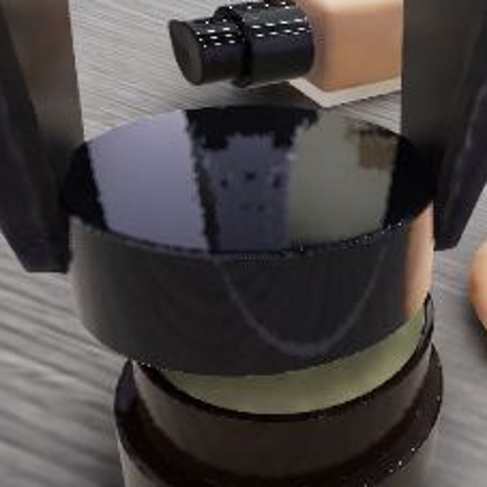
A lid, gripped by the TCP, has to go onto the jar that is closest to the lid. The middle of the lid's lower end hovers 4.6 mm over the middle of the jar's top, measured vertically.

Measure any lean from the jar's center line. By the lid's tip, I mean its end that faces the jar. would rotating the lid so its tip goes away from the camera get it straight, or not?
yes
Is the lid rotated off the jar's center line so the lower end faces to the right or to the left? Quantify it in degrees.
1° right
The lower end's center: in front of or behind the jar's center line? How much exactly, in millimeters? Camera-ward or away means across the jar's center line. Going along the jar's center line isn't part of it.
3 mm behind
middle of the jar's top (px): (291, 306)
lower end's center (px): (265, 269)
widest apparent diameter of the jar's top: 307 px
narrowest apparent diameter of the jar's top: 199 px
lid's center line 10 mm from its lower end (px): (263, 204)
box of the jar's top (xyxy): [128, 222, 434, 422]
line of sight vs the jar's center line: 48°
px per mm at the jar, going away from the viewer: 4.9
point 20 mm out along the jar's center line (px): (294, 186)
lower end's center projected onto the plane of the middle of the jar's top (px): (265, 295)
